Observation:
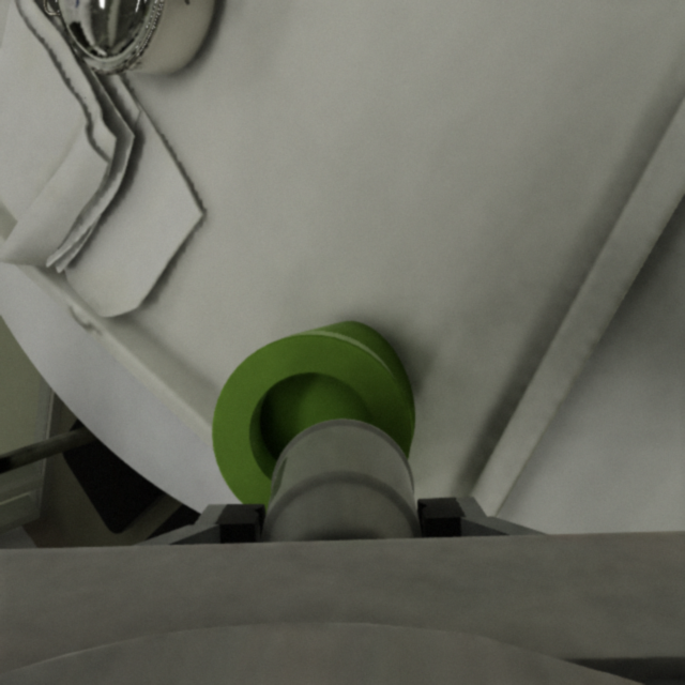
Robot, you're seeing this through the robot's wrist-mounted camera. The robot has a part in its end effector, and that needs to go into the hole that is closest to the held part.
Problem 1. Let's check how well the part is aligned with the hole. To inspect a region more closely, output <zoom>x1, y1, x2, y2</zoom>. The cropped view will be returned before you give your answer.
<zoom>180, 260, 520, 600</zoom>
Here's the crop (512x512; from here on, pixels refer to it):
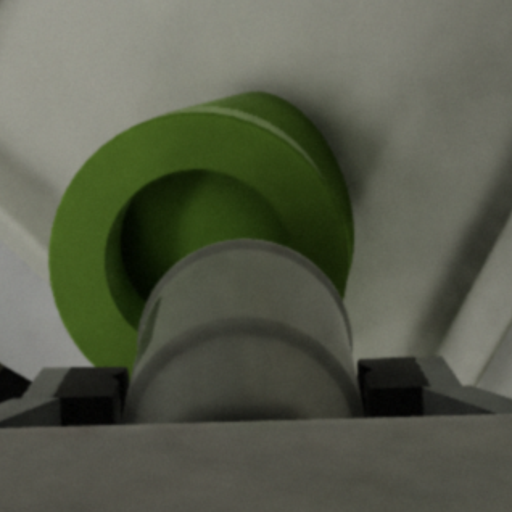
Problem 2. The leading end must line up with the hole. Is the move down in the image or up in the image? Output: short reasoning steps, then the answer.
Leading end at (244, 343), hole at (197, 262)
Gap along the axis ≈ 29.5 mm
Pushed straight in, it lands at (247, 307)
Its miss has a component of 44.3 px down in the image
Scale that way ≈ 3.97 px/mm
Offset = 44.3 / 3.97 = 11.2 mm
Final answer: Up
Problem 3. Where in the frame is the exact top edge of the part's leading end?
(244, 238)
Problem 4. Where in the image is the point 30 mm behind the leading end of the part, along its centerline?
(244, 394)
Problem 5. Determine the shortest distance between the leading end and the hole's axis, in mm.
16.6 mm
